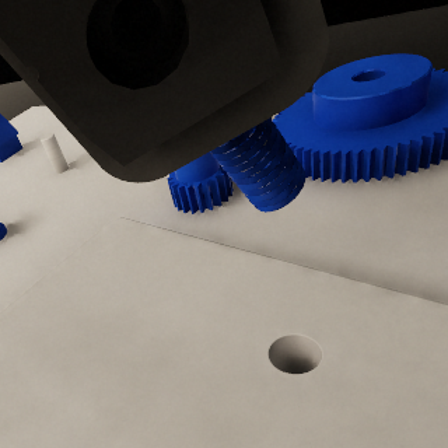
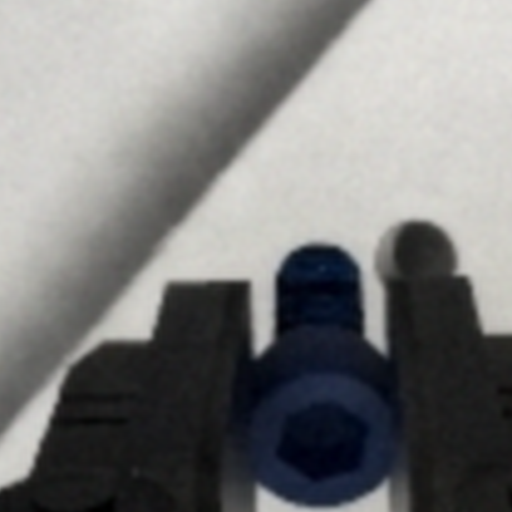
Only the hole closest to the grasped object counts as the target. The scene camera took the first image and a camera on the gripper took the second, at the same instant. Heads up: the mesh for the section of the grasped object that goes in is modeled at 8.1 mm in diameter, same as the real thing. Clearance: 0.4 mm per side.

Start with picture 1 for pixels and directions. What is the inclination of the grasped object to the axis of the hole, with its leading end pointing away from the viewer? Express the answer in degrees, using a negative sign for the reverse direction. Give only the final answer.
15
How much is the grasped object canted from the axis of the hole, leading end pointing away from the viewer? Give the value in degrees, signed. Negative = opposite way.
15
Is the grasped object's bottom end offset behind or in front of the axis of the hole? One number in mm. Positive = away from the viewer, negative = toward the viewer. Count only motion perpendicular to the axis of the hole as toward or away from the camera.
4
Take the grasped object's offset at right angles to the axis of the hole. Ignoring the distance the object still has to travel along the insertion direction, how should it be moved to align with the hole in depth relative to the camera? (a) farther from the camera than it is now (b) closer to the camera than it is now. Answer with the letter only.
b
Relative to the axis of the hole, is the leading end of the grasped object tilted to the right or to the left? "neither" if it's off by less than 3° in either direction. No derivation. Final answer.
right
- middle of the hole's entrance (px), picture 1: (294, 353)
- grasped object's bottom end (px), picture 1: (277, 188)
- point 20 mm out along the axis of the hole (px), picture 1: (287, 273)
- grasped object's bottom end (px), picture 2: (318, 280)
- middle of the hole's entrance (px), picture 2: (414, 260)
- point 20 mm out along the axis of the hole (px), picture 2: (385, 274)
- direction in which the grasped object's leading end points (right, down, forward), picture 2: [-0.02, -0.32, 0.95]
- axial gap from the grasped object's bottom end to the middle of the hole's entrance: 33 mm
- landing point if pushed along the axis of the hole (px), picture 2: (375, 256)
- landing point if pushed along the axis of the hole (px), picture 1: (291, 335)
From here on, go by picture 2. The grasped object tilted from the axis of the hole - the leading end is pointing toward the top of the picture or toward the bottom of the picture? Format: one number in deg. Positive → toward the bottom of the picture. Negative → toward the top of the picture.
-22
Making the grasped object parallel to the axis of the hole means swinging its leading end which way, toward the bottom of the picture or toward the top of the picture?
down
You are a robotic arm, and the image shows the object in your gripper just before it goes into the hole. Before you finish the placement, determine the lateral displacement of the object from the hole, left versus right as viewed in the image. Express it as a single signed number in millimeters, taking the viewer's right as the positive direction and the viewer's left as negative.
-4 mm
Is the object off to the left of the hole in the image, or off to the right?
It's off to the left.
